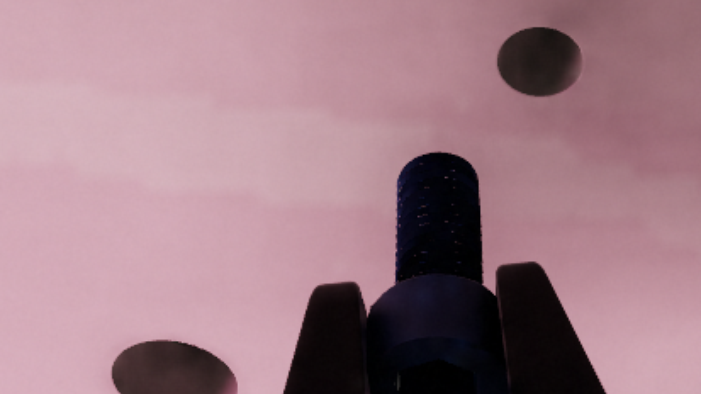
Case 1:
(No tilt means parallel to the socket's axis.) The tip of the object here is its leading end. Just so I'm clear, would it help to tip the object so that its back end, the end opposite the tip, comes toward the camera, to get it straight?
No
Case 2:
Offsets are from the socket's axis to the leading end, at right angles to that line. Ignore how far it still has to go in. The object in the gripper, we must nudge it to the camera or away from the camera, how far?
To the camera, 4.6 mm.
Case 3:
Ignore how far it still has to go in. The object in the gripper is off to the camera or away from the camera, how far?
Away from the camera, 4.6 mm.
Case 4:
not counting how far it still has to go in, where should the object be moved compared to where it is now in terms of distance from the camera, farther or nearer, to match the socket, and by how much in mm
nearer, 4.6 mm
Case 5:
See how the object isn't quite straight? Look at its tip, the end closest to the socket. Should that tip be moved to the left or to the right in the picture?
Right
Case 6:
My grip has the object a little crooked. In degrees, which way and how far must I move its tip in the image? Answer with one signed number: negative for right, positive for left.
-4.4°
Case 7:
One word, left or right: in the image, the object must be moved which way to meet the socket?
right
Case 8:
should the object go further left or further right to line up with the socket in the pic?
further right
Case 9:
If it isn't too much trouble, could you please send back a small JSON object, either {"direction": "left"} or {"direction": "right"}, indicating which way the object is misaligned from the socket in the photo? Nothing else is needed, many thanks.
{"direction": "left"}
